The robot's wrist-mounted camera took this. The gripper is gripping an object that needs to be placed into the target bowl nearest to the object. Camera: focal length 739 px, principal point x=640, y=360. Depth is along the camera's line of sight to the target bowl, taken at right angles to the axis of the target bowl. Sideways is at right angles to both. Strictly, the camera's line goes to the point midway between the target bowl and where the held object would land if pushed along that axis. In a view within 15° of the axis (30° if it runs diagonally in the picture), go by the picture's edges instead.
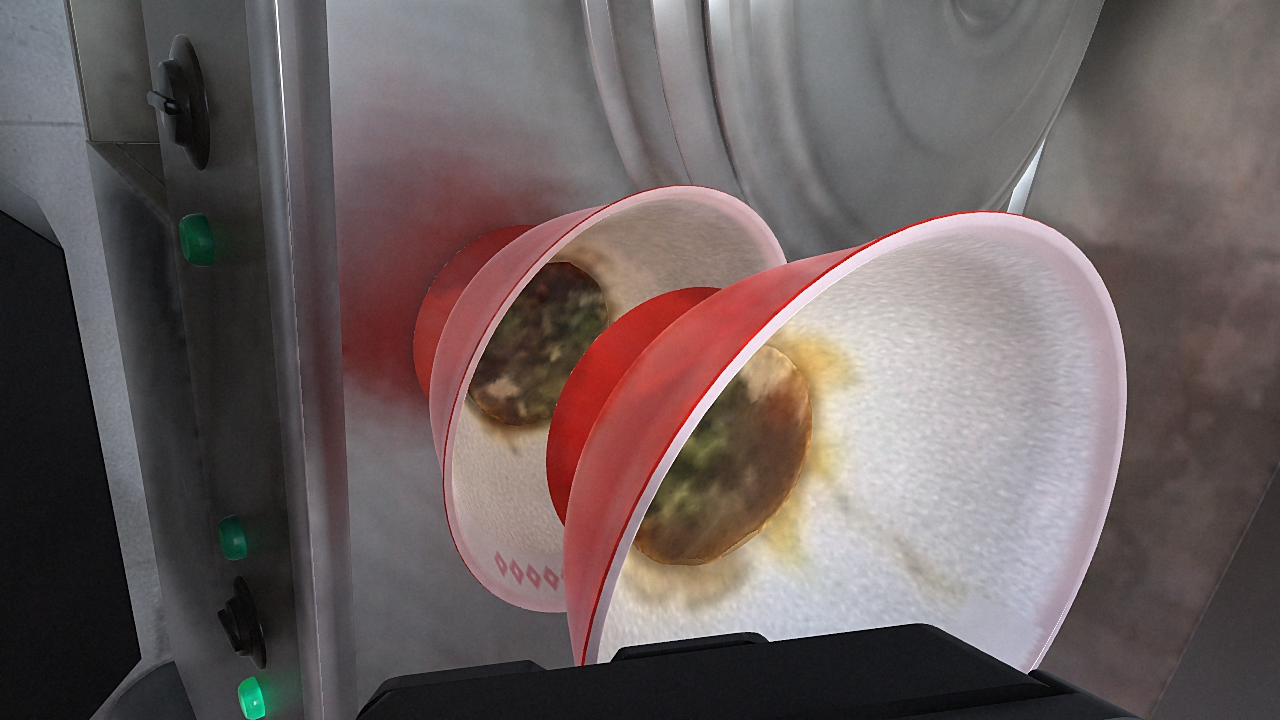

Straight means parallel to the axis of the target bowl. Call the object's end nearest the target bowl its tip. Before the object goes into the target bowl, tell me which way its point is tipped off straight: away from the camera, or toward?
Away
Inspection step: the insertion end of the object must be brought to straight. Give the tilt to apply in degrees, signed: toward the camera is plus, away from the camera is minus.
12°
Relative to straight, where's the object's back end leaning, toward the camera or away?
It's leaning toward the camera.
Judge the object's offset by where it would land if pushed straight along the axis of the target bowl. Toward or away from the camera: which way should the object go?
Away from the camera
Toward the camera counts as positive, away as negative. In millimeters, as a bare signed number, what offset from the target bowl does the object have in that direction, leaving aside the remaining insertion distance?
16.6
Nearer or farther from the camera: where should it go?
farther
